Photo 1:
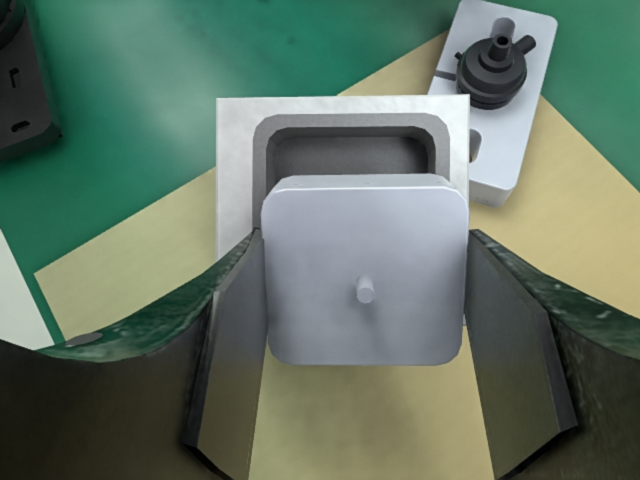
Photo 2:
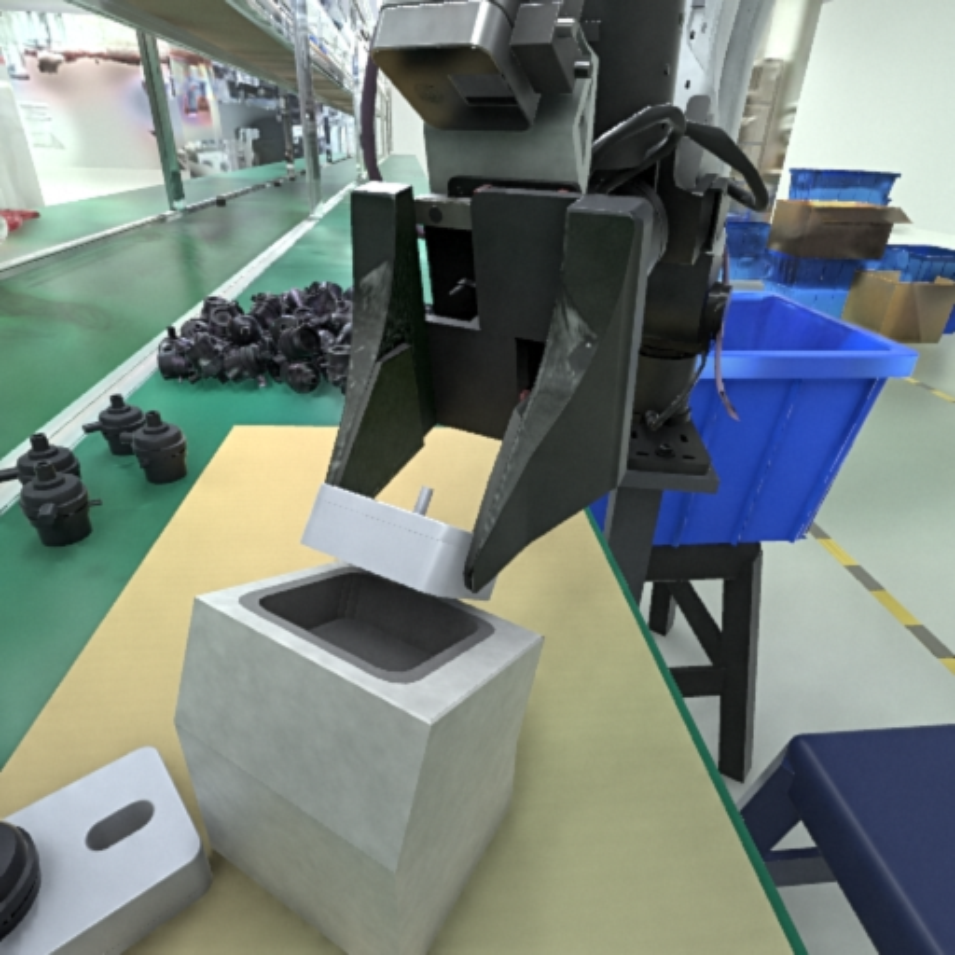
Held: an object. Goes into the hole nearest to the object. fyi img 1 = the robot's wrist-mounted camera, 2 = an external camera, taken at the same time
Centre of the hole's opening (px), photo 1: (349, 206)
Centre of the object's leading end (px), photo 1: (361, 257)
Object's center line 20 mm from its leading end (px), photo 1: (363, 280)
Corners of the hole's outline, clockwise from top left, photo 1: (266, 127), (435, 125), (434, 288), (265, 285)
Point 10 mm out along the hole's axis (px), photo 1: (348, 205)
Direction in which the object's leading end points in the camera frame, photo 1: [0.05, -0.28, 0.96]
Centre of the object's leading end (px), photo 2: (398, 572)
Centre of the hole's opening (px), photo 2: (374, 614)
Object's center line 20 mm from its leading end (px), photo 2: (417, 517)
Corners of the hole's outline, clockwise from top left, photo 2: (247, 600), (357, 569), (486, 626), (397, 678)
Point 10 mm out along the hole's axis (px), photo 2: (380, 585)
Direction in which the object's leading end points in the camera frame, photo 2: [-0.32, 0.94, -0.09]
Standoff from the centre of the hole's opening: 9.6 mm
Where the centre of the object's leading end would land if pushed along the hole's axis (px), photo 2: (393, 598)
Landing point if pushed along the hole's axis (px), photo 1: (361, 256)
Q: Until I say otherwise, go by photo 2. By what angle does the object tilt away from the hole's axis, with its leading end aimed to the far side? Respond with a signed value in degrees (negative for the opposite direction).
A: -14
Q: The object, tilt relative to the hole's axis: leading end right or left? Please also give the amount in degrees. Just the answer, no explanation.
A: 7° left
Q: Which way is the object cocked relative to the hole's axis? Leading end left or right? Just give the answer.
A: Left
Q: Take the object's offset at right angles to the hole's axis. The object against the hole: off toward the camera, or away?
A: away
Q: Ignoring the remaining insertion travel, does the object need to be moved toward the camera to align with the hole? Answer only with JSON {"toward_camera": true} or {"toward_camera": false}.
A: {"toward_camera": true}
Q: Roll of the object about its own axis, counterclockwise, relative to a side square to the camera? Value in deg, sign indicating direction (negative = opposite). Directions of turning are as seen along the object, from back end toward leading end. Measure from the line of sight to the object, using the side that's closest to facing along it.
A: -29
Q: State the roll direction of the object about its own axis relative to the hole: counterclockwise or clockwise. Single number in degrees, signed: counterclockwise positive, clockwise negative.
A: +1
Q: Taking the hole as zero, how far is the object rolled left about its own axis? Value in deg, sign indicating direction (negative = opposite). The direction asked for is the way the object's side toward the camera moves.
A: -1
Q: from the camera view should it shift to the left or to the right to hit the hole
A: to the left
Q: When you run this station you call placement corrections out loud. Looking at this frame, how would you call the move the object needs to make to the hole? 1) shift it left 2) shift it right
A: 1
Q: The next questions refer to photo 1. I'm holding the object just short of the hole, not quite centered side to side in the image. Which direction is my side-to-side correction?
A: Leftward.
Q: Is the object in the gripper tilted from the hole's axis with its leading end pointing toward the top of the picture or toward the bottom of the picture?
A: Up
